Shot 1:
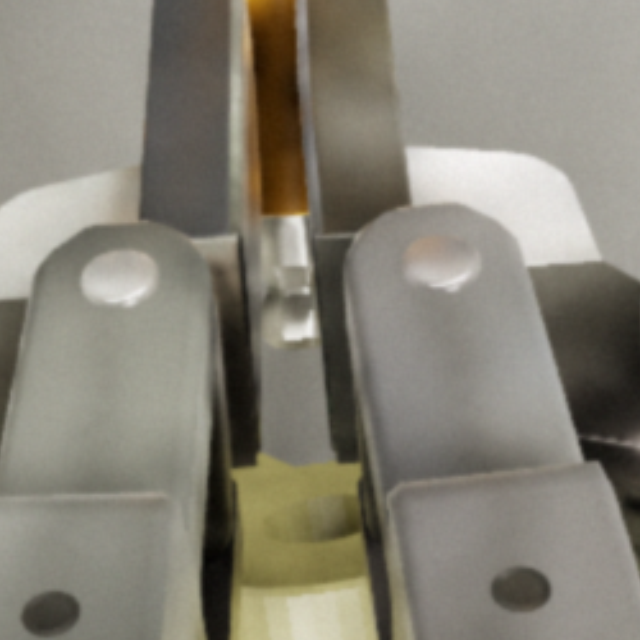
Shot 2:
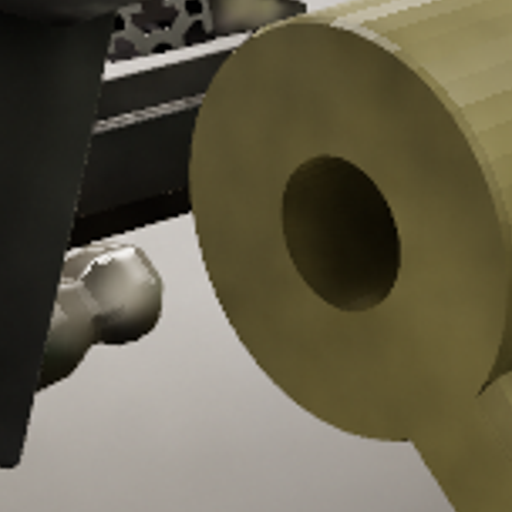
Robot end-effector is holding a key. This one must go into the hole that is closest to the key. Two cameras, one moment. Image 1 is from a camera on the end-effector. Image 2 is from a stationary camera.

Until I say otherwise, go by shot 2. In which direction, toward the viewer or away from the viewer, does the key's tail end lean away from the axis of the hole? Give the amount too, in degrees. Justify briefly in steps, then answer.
If it were straight, the key would be seen about 54° from end-on
It's seen about 59° from end-on
Its tail end leans 59 - 54 = 5° away from the viewer, so its leading end points toward the viewer
So: Away, 5°
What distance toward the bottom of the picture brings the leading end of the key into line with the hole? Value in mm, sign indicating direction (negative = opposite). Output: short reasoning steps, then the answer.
Leading end at x=140, y=279, hole at x=339, y=234
Gap along the axis ≈ 15.9 mm
Pushed straight in, it lands at x=328, y=204
Its miss has a component of 31.4 px toward the top of the picture
Scale that way ≈ 15.12 px/mm
Offset = 31.4 / 15.12 = 2.1 mm
So: 2.1
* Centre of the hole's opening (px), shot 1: x=323, y=518
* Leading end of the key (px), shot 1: x=299, y=345
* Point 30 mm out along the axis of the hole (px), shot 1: x=267, y=178
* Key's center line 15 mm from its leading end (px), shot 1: x=285, y=167
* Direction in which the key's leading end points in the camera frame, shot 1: [0.08, 1.00, 0.03]
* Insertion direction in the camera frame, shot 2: [0.59, -0.20, 0.78]
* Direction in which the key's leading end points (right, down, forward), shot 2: [0.63, -0.30, 0.72]
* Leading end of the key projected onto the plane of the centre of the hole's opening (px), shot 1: x=328, y=526
